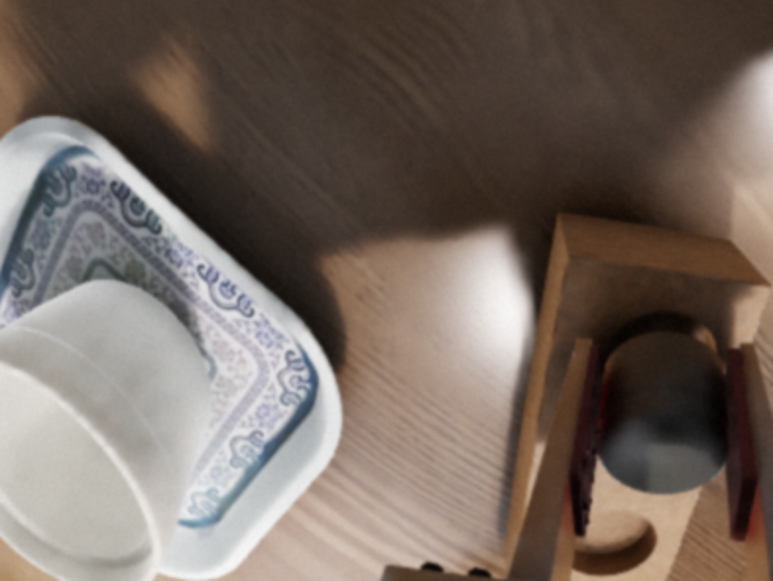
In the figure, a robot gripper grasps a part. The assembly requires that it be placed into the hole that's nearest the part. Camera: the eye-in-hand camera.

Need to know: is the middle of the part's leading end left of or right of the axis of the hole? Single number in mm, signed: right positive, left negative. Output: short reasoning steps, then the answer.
Leading end at (664, 378), hole at (659, 365)
Gap along the axis ≈ 7.2 mm
Pushed straight in, it lands at (658, 364)
Its miss has a component of 0.3 px left
Scale that way ≈ 3.73 px/mm
Offset = 0.3 / 3.73 = 0.1 mm
Answer: -0.1

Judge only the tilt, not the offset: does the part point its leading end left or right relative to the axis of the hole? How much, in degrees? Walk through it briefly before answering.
Leading end at (664, 378)
20 mm back along its center line: (663, 436)
If it were straight, that would be at (683, 424)
The difference has a component of 23.2 px left
At about 4.28 px/mm, that's 23.2 / 4.28 = 5.4 mm
Its rear end leans asin(5.4 / 20) = 16° that way, so its leading end points right
Answer: 16° right

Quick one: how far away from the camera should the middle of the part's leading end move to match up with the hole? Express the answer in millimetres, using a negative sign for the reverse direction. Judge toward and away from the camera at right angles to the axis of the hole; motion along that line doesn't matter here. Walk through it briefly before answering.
Leading end at (664, 378), hole at (659, 365)
Gap along the axis ≈ 7.2 mm
Pushed straight in, it lands at (658, 364)
Its miss has a component of 0.8 px closer to the camera
Scale that way ≈ 3.1 px/mm
Offset = 0.8 / 3.1 = 0.3 mm
Answer: 0.3

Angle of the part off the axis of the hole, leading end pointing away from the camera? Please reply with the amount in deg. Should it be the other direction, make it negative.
-5
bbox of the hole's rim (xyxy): [599, 311, 716, 414]
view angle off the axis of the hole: 34°
